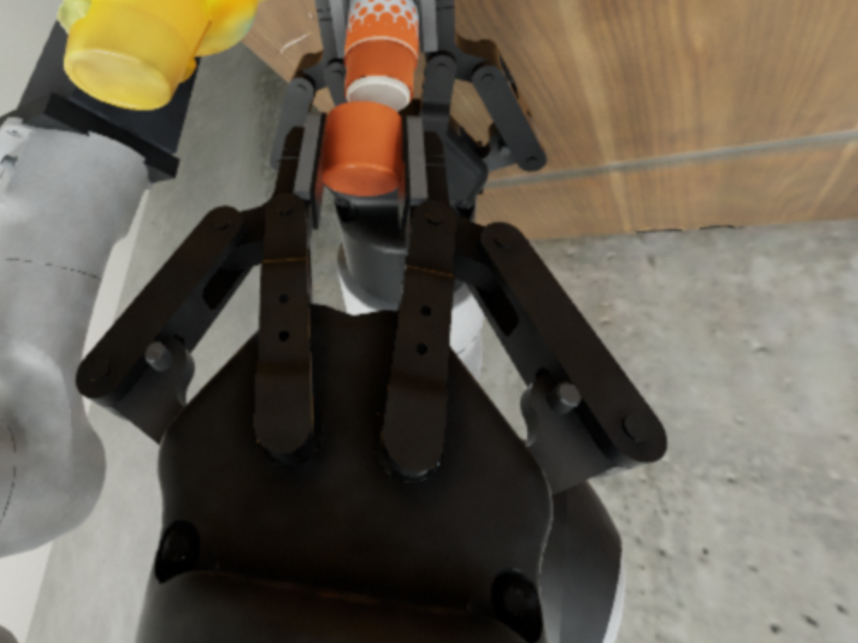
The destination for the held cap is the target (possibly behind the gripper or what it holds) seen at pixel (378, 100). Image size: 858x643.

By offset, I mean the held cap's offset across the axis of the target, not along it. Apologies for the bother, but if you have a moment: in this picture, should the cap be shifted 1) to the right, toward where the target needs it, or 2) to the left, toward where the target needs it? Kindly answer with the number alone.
1
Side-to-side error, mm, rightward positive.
-4.7 mm
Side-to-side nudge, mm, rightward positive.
4.7 mm
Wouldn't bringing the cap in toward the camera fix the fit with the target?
Yes
